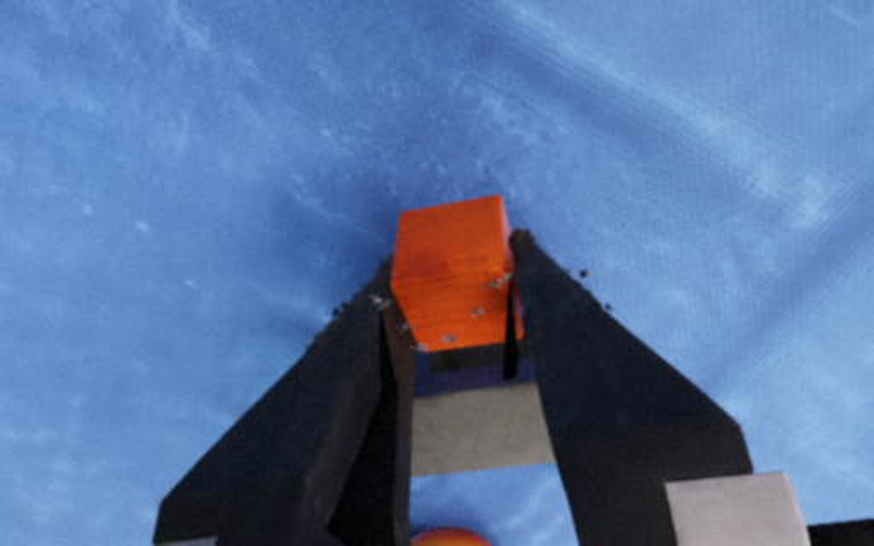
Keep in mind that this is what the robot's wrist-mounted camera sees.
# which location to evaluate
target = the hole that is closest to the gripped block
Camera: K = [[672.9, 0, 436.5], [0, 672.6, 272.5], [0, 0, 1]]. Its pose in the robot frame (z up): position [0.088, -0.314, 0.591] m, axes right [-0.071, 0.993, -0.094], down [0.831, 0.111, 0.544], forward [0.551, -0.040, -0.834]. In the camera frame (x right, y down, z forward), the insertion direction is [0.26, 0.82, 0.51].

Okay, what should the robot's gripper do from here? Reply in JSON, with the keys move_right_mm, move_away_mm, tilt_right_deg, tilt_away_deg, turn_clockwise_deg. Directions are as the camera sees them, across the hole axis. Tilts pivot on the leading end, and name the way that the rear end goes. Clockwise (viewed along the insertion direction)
{"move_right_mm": 0.3, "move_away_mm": 7.0, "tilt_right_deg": 2, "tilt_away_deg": 12, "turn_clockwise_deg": -1}
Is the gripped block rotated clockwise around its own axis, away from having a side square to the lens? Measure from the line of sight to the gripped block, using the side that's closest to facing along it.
yes
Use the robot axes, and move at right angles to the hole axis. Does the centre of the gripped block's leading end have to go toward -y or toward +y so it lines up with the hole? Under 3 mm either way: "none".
none
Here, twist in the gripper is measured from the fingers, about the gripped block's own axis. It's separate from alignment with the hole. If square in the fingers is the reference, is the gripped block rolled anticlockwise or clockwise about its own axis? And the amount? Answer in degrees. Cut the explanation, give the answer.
clockwise, 3 degrees
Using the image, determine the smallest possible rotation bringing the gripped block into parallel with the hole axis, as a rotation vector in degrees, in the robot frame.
[4, -12, 1]
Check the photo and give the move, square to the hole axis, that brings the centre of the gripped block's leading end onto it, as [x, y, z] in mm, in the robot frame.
[0.4, -1.1, -6.9]
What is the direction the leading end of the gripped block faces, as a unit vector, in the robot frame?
[0.93, 0.31, -0.22]
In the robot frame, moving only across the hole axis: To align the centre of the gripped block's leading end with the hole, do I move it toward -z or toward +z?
-z
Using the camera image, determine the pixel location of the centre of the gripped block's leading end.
(471, 308)
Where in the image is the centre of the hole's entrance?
(480, 334)
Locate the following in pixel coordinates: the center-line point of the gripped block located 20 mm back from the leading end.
(452, 251)
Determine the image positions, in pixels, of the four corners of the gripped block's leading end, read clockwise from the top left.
(426, 279), (519, 265), (524, 340), (420, 354)
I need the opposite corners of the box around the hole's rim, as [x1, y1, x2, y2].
[428, 297, 531, 373]
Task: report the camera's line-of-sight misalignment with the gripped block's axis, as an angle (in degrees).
43 degrees
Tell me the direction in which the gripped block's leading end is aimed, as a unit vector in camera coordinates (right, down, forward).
[0.26, 0.69, 0.68]
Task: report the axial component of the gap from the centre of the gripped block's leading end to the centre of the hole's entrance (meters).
0.014 m
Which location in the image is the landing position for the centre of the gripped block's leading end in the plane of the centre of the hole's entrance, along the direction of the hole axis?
(484, 349)
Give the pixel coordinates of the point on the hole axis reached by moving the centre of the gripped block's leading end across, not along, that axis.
(468, 293)
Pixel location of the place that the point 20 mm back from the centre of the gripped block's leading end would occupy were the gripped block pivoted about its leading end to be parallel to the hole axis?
(452, 240)
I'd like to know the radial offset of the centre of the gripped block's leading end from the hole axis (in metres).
0.007 m
